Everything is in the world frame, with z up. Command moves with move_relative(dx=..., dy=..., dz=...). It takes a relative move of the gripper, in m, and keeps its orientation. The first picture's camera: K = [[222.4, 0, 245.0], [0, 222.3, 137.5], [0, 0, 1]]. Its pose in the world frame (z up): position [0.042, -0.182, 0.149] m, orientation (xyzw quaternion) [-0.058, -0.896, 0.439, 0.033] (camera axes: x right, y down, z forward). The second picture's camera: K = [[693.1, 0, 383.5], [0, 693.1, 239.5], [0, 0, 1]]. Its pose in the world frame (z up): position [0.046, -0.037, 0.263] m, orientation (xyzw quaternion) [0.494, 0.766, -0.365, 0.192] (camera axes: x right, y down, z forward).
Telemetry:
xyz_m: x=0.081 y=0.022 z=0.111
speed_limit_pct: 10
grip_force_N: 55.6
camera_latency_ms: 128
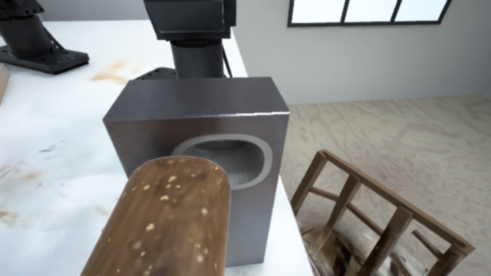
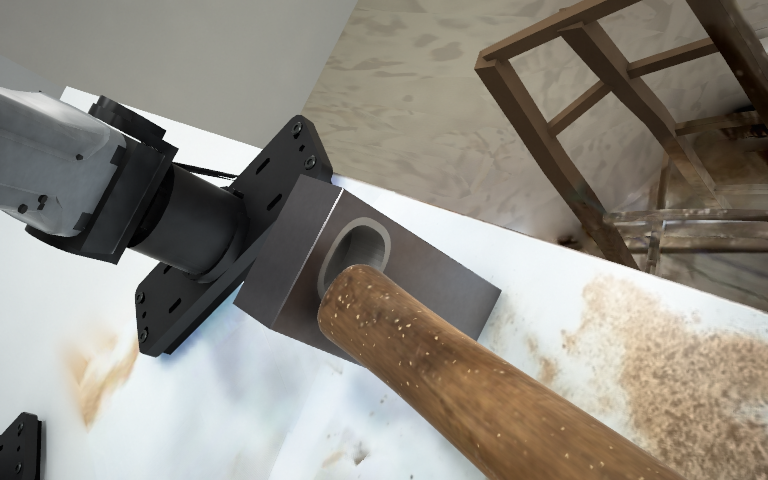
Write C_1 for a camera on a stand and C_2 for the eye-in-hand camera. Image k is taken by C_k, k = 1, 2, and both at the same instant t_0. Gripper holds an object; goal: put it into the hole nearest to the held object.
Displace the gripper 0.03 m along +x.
move_relative(dx=0.030, dy=0.000, dz=0.000)
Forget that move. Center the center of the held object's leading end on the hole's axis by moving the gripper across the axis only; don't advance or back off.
move_relative(dx=-0.013, dy=0.000, dz=-0.003)
